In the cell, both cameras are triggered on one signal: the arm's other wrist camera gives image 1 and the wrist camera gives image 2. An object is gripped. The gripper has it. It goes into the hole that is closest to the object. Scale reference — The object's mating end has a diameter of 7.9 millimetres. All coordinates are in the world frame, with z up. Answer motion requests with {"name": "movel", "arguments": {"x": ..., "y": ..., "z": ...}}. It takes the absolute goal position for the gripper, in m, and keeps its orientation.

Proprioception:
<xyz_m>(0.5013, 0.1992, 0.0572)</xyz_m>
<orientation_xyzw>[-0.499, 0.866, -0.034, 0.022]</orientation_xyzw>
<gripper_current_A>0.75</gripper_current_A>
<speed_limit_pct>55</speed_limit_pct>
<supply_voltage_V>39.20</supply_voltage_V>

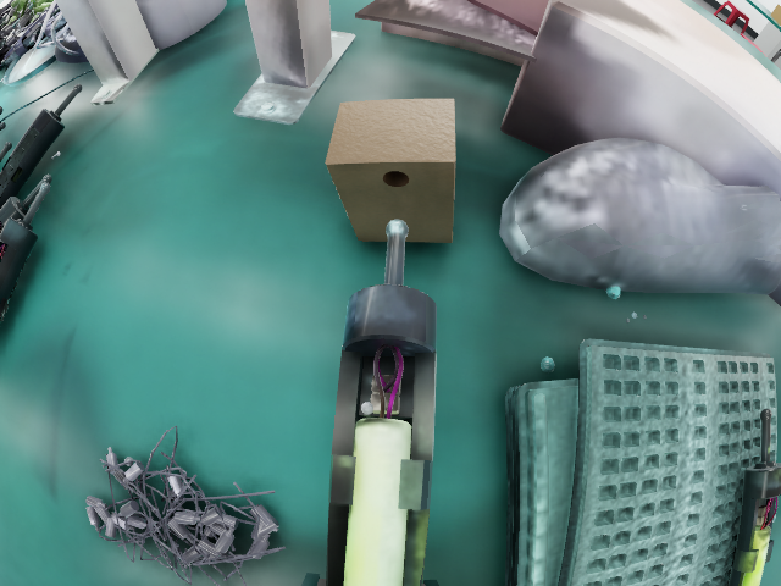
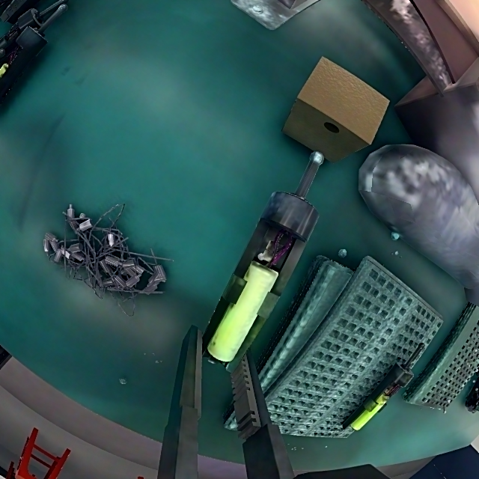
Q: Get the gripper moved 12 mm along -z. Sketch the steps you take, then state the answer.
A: Now at (0.5013, 0.1992, 0.0572)
Move by (0.0000, 0.0000, -0.0120)
x: 0.5013 + 0.0000 = 0.5013
y: 0.1992 + 0.0000 = 0.1992
z: 0.0572 - 0.0120 = 0.0452
Final answer: {"name": "movel", "arguments": {"x": 0.5013, "y": 0.1992, "z": 0.0452}}
